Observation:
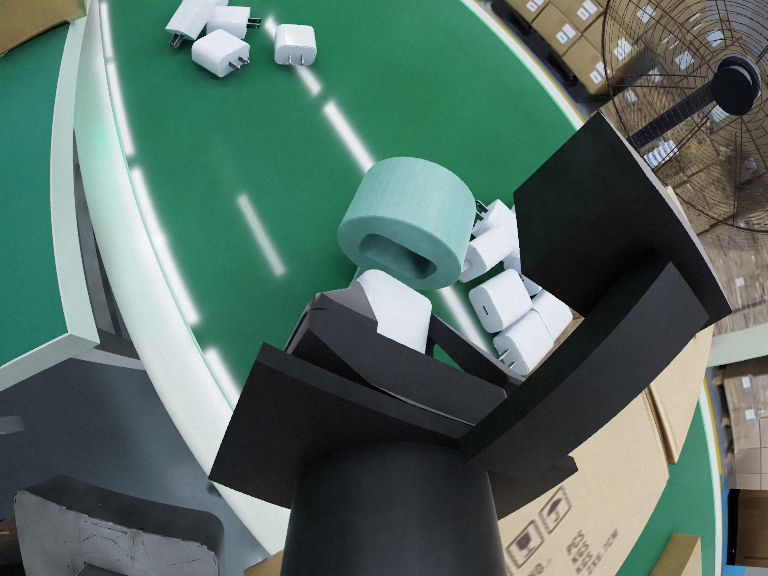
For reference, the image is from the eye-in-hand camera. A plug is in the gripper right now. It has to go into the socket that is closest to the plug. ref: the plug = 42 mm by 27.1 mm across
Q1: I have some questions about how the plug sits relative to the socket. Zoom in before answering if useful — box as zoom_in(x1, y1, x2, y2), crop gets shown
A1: zoom_in(290, 170, 470, 350)
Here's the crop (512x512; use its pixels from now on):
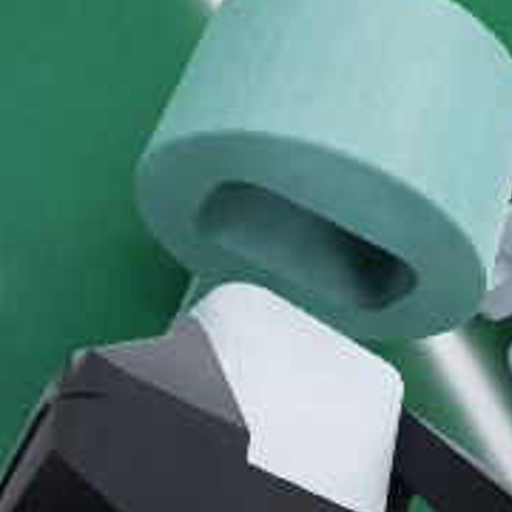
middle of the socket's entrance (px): [304, 250]
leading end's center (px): [289, 358]
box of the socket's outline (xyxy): [194, 180, 419, 311]
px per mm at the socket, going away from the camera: 2.4
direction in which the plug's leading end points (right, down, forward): [0.20, -0.75, 0.63]
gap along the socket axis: 21.5 mm
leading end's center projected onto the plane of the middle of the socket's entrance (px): [324, 262]

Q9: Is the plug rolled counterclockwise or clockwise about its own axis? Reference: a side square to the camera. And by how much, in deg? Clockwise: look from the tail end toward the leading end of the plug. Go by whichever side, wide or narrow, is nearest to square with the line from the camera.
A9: clockwise, 26°

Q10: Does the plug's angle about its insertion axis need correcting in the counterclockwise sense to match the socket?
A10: Yes.

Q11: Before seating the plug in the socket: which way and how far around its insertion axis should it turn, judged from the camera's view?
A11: counterclockwise 7°

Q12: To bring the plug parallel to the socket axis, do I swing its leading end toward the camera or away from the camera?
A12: toward

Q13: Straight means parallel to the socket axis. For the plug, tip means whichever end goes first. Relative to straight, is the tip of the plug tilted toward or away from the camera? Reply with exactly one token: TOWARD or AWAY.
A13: AWAY

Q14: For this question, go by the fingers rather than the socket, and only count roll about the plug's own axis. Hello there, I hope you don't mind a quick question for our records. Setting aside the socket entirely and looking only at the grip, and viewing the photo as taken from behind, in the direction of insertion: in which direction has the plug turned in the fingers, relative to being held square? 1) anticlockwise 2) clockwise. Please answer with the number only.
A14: 2

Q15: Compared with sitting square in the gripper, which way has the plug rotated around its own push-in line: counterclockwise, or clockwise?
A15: It has rotated clockwise, by 5 degrees.

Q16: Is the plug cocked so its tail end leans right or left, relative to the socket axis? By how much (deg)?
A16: right, 5°
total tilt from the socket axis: 17°
